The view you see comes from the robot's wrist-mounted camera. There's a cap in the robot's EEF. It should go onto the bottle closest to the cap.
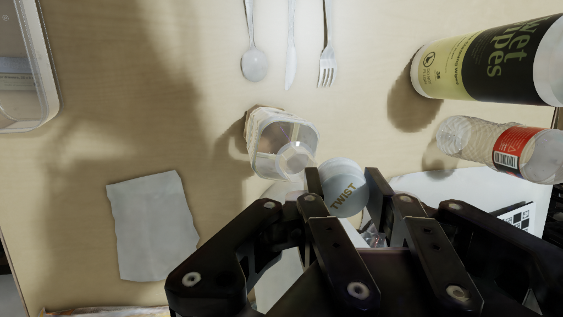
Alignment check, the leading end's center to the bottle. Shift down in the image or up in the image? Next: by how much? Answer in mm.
2 mm down
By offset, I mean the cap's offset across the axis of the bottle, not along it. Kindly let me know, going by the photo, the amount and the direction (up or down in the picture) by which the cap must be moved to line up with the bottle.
Down, 2 mm
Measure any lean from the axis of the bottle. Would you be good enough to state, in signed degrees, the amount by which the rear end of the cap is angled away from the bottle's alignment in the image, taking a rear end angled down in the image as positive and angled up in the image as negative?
+5.9°
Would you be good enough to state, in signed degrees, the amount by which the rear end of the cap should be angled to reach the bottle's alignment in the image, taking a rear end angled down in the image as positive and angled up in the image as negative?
-5.9°
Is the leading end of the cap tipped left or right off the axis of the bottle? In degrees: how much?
11.2° right
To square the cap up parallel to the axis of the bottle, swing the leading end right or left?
left
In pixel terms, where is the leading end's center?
[337, 180]
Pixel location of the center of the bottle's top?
[300, 168]
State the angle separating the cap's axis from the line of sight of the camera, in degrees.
27.2
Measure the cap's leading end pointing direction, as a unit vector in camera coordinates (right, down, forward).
[0.02, -0.36, 0.93]
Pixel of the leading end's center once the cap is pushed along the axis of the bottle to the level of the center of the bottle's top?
[321, 165]
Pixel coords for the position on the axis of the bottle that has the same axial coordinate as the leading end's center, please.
[313, 184]
